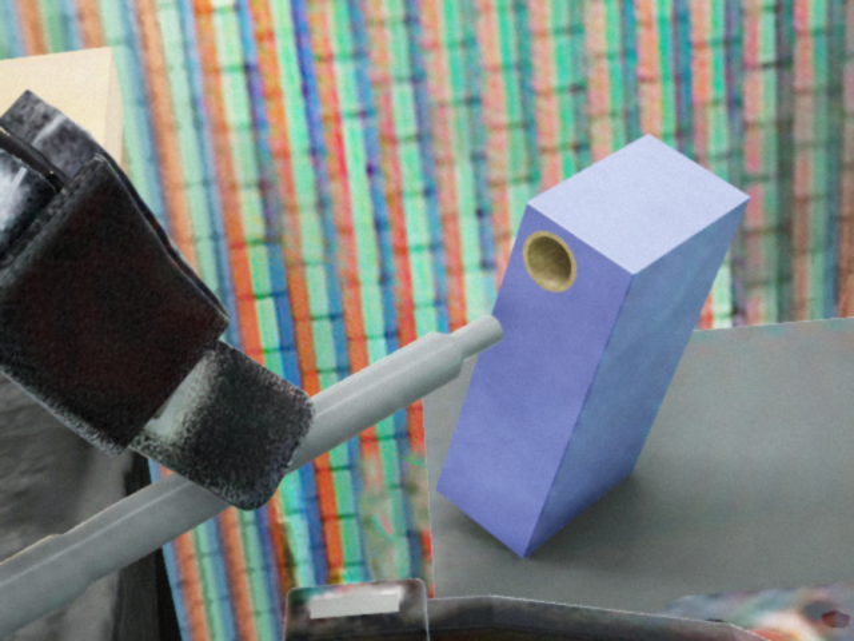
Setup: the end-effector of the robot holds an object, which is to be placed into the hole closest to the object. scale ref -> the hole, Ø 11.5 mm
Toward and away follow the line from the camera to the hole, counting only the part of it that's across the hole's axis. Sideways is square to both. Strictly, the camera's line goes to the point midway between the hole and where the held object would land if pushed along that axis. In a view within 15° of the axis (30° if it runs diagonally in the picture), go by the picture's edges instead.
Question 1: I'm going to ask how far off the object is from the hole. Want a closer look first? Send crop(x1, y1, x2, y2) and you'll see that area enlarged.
crop(390, 110, 770, 490)
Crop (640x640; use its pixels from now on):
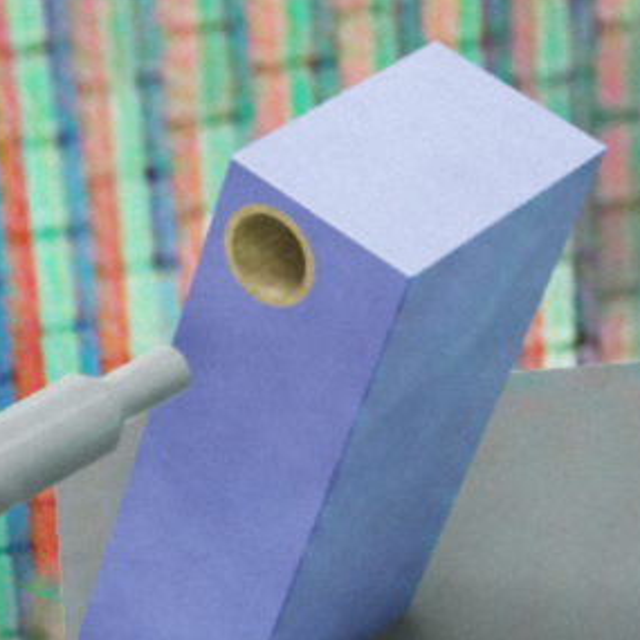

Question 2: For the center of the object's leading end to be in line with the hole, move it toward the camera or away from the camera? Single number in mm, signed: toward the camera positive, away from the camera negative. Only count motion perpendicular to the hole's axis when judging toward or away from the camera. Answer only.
-8.4

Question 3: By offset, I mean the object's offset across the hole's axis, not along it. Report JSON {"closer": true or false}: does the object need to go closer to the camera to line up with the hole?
{"closer": false}

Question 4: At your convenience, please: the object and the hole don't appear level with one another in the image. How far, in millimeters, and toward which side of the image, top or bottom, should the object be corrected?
Toward the top, 5.3 mm

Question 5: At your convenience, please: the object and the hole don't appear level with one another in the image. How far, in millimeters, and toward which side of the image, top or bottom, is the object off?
Toward the bottom, 5.3 mm

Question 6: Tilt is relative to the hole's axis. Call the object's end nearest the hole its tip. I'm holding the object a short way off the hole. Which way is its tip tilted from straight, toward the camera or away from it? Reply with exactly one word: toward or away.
toward
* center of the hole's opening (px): (268, 255)
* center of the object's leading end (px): (172, 367)
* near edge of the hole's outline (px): (297, 237)
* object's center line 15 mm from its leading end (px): (76, 421)
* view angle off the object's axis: 55 degrees
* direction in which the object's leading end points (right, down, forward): [0.74, -0.40, 0.54]
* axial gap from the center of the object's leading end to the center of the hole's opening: 32.7 mm
